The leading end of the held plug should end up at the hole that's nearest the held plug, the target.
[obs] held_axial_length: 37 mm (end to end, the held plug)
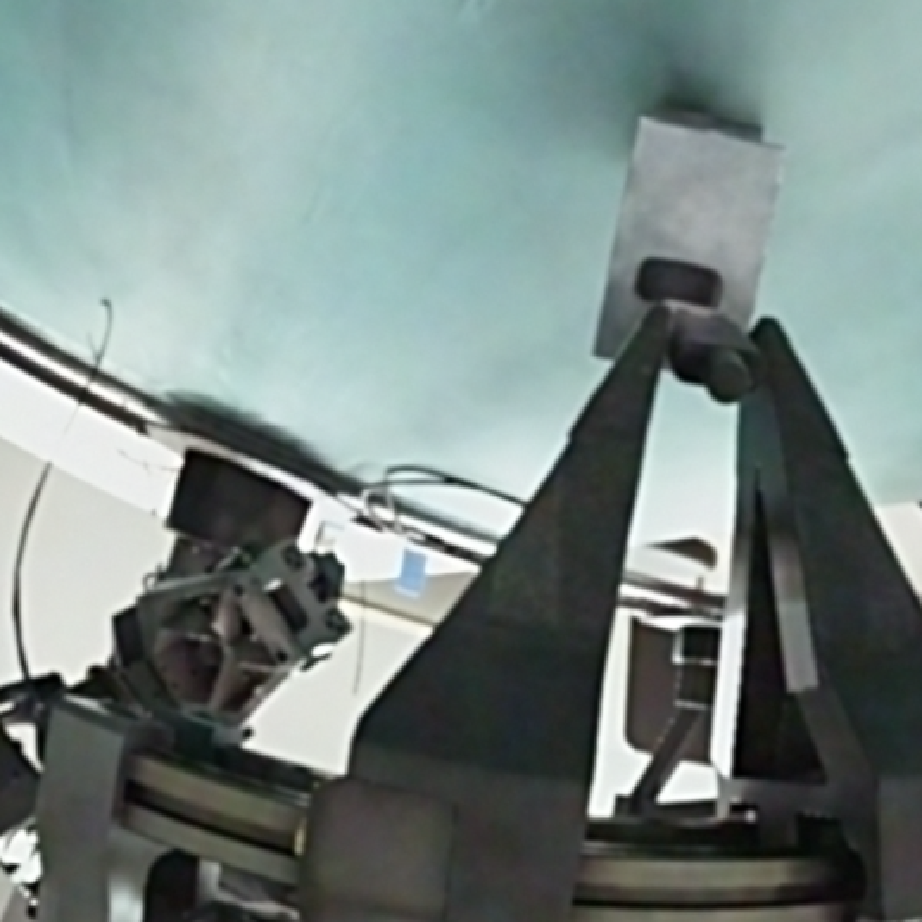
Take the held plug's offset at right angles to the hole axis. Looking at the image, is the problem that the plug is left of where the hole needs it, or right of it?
It's right of it.
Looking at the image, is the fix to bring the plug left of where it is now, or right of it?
The fix is to bring it left.
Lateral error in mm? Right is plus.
2.5 mm
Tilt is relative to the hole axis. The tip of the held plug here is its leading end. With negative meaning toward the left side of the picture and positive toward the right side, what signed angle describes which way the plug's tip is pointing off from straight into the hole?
-6°
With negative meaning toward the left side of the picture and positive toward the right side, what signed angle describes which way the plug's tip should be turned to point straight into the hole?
+6°
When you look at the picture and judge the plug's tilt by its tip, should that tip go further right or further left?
The tip should go further right.
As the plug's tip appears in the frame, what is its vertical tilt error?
Tip tilted up
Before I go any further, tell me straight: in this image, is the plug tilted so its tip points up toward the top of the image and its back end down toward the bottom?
Yes
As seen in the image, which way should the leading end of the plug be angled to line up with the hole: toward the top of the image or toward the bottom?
bottom
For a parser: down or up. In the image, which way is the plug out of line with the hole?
down
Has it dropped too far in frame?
Yes
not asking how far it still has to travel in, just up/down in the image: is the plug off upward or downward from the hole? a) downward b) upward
a
